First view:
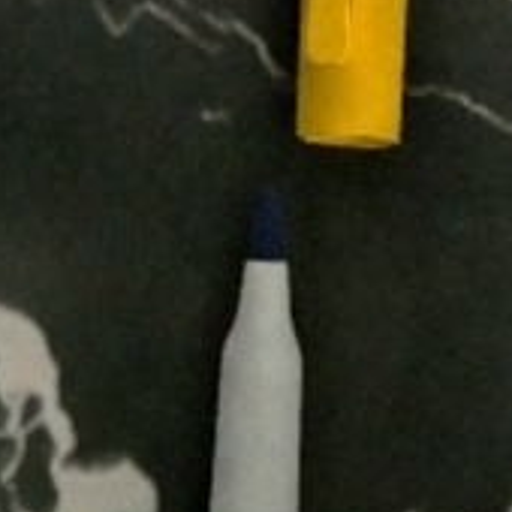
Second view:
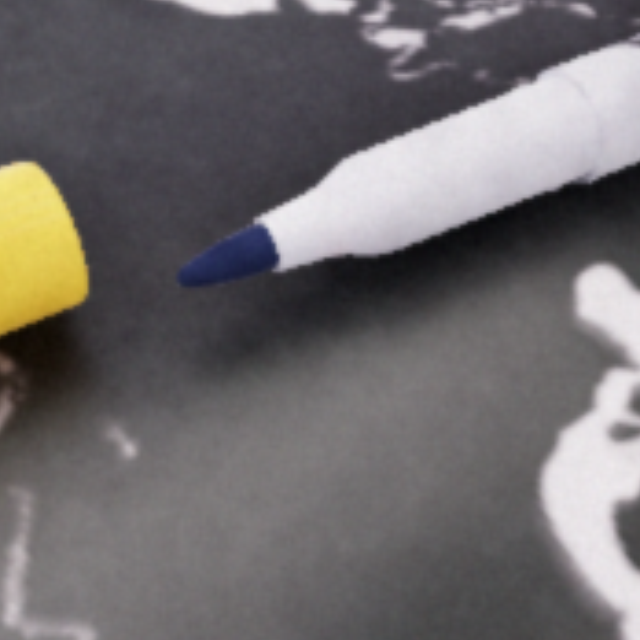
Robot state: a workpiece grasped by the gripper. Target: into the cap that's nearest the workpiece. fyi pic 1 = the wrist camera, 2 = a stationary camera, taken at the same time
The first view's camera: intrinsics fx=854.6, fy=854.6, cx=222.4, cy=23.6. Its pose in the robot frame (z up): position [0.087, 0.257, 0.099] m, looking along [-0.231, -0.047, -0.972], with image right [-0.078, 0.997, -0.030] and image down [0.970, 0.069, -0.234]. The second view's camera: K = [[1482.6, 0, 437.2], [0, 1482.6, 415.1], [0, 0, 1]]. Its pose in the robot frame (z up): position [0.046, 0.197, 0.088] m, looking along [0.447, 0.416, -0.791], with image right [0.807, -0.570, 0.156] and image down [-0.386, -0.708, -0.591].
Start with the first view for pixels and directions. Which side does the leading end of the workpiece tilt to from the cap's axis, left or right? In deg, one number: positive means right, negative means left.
-1

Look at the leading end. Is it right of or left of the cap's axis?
left

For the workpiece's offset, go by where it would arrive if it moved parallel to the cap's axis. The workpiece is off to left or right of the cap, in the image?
Left
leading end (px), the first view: [270, 189]
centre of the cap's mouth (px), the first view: [347, 140]
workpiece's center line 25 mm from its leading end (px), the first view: [257, 441]
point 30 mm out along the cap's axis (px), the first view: [333, 441]
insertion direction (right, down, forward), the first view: [0.08, -0.97, 0.23]
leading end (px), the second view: [177, 281]
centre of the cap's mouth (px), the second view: [53, 232]
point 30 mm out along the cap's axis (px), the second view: [392, 112]
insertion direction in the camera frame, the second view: [-0.81, 0.38, -0.45]
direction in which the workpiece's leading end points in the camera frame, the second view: [-0.80, 0.39, -0.46]
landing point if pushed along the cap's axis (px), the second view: [105, 308]
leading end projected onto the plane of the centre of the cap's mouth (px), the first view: [273, 135]
